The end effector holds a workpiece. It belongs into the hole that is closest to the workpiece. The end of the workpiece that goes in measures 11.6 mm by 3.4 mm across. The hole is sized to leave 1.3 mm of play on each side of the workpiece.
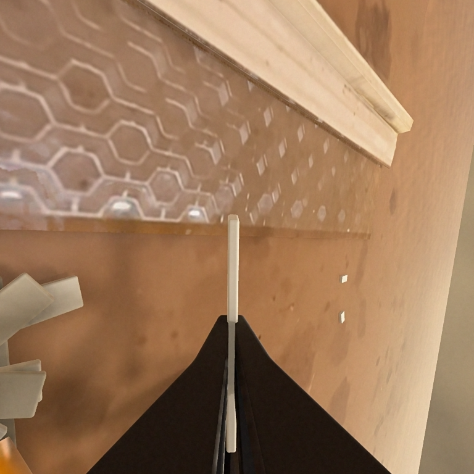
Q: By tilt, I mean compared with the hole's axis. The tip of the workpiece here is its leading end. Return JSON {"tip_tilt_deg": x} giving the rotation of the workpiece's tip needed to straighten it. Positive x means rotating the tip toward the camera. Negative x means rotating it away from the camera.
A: {"tip_tilt_deg": 3}

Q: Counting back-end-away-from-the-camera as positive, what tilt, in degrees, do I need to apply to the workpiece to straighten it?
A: 3 degrees

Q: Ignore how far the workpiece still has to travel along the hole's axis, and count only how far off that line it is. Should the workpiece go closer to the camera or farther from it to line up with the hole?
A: Closer

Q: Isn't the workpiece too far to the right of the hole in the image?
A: Yes

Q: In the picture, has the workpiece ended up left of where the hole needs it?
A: No

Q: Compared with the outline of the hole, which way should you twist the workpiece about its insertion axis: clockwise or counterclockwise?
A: Twist it counterclockwise.

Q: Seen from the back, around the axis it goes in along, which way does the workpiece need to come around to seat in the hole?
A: Counterclockwise

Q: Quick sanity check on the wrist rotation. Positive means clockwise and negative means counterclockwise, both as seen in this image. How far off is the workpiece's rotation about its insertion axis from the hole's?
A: 10°
